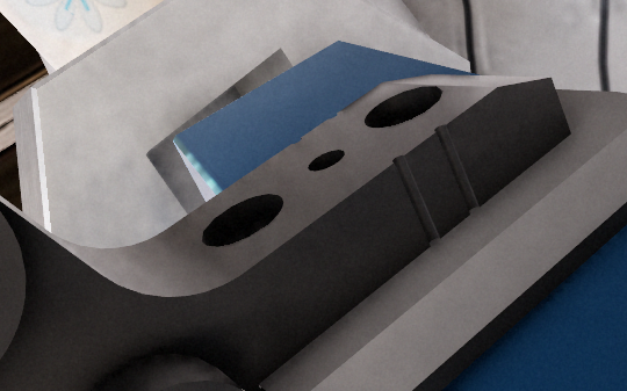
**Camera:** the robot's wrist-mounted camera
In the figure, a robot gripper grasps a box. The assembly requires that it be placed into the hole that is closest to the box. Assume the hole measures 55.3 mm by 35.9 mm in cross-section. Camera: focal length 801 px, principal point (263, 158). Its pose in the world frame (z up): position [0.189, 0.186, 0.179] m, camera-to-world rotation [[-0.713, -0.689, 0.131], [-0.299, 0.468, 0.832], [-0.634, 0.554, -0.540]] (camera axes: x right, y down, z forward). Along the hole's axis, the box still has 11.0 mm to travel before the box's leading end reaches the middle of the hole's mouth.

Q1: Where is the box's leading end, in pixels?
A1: (312, 208)

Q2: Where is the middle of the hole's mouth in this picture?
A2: (289, 208)

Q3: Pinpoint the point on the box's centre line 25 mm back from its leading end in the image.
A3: (361, 253)

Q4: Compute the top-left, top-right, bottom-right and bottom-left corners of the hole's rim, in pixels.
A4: (140, 147), (280, 47), (418, 261), (297, 370)

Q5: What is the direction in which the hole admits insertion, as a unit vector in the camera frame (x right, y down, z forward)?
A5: [-0.37, 0.03, 0.93]

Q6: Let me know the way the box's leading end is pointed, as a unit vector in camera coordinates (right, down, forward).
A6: [-0.26, -0.23, 0.94]

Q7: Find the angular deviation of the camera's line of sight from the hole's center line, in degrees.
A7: 23.7

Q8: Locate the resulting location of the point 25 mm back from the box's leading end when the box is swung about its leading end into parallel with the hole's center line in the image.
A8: (378, 212)

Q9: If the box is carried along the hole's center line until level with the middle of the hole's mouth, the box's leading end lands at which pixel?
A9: (289, 207)

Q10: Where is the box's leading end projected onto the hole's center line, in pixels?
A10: (312, 209)

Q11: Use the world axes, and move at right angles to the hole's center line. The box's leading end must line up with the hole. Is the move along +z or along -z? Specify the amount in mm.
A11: 0 mm

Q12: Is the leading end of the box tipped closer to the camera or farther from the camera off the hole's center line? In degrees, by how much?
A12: 5.2 degrees farther

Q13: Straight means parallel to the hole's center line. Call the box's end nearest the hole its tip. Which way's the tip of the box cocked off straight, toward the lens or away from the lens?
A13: Away

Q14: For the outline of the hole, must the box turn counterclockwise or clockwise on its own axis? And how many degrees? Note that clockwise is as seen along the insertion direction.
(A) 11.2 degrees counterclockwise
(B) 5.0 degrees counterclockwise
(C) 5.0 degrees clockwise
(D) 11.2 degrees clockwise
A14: B

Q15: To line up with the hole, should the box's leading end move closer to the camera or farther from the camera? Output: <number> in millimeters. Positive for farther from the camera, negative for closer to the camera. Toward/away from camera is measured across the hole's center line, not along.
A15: 0

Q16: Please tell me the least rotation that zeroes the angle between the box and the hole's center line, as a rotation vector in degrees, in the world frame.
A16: [14, -3, 9]

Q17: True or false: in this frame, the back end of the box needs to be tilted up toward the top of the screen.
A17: True

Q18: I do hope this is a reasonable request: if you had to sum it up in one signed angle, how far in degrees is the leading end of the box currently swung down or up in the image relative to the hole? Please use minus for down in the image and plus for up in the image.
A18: +15.7°
